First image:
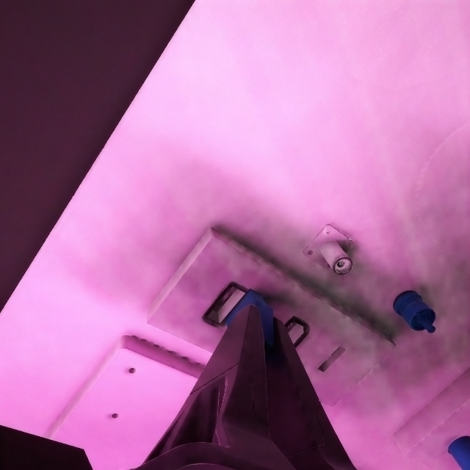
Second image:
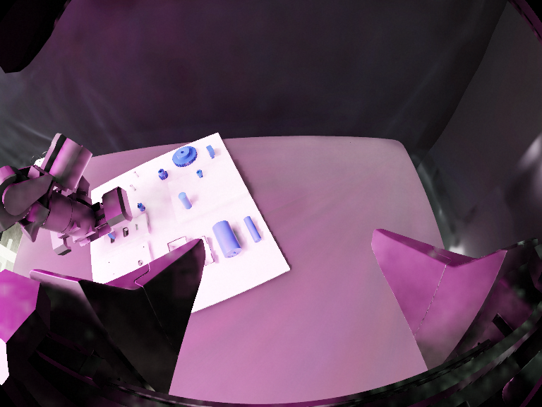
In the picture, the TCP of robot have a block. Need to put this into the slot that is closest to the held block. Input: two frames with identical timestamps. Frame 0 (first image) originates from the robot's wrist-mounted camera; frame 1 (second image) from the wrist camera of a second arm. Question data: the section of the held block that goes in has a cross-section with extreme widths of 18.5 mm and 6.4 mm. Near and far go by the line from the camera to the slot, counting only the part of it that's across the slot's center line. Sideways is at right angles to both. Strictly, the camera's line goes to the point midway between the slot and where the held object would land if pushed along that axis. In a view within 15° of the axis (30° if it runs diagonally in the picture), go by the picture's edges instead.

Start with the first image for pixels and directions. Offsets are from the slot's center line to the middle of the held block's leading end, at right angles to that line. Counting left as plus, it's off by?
-7 mm

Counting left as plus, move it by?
7 mm

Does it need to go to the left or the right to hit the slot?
left

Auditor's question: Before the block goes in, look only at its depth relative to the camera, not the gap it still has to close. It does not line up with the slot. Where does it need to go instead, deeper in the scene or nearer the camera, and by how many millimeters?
Nearer the camera, 2 mm

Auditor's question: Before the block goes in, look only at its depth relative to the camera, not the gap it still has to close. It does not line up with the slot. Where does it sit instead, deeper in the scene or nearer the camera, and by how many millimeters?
Deeper in the scene, 2 mm
